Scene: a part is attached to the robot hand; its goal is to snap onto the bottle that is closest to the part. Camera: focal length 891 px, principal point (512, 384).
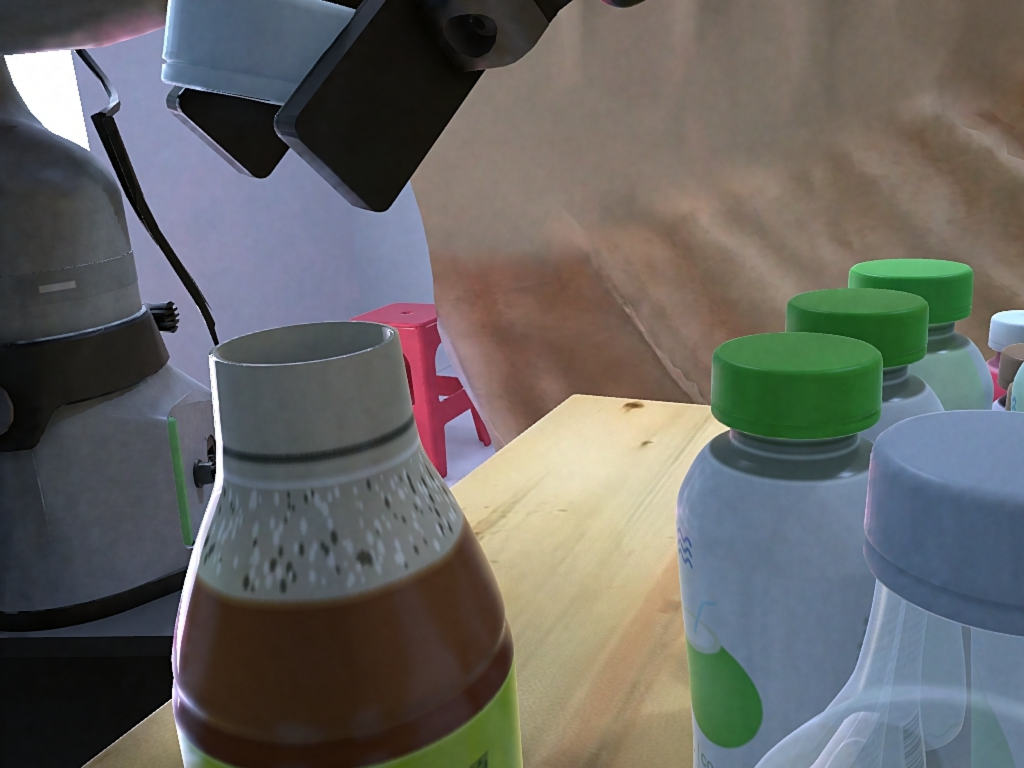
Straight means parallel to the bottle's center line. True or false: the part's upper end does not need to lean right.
true
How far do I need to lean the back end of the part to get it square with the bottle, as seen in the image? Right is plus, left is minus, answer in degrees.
-13.6°
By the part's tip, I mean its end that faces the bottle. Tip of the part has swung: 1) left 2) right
1
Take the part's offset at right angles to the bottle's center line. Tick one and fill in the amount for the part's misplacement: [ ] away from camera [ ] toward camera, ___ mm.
Away from camera, 13 mm
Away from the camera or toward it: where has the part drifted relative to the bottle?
Away from it
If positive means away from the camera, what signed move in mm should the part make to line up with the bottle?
-13 mm
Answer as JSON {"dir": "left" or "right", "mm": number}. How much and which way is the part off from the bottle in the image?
{"dir": "right", "mm": 1}
